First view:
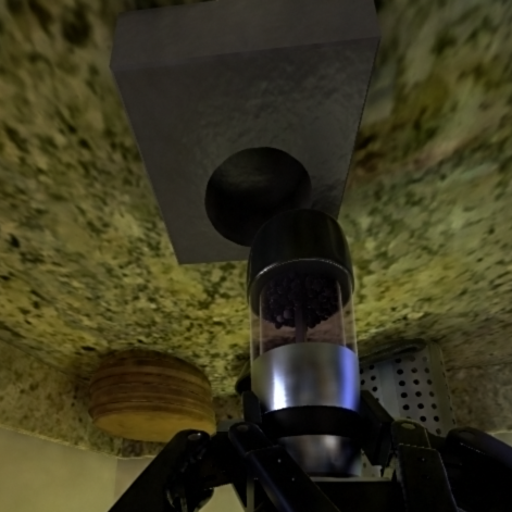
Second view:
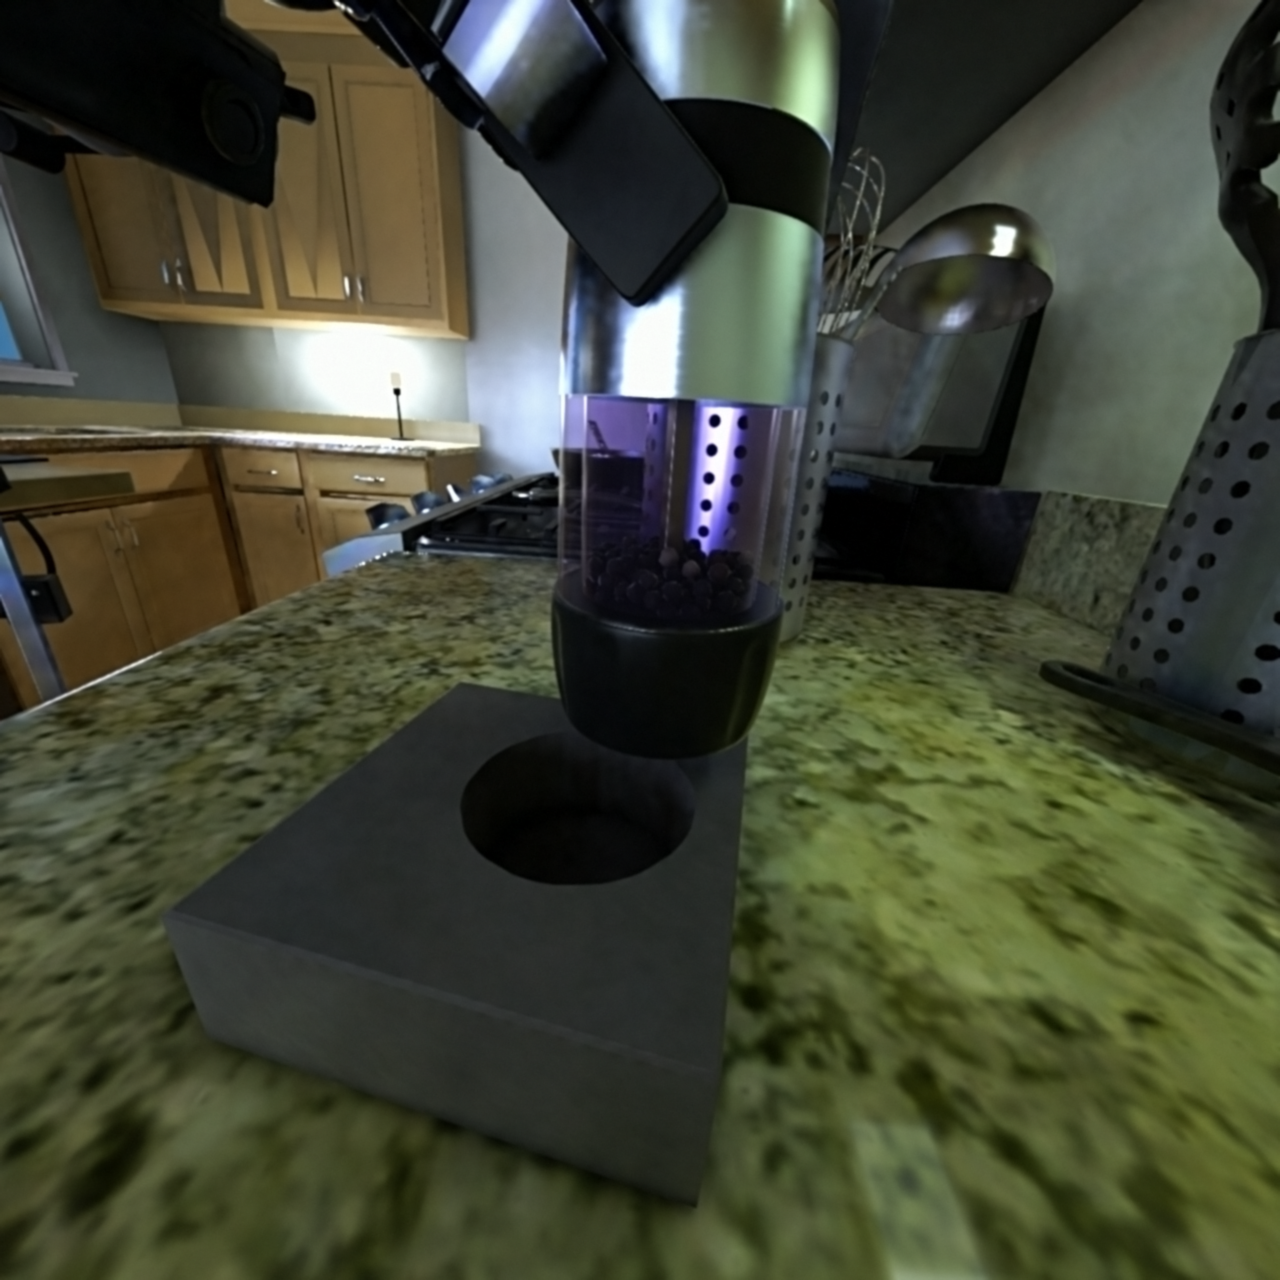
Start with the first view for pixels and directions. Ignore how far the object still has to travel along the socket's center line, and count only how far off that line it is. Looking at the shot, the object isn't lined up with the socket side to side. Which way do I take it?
Left

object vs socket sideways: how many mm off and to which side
21.0 mm, right

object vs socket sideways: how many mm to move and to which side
21.0 mm, left

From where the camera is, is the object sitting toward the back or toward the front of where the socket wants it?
back
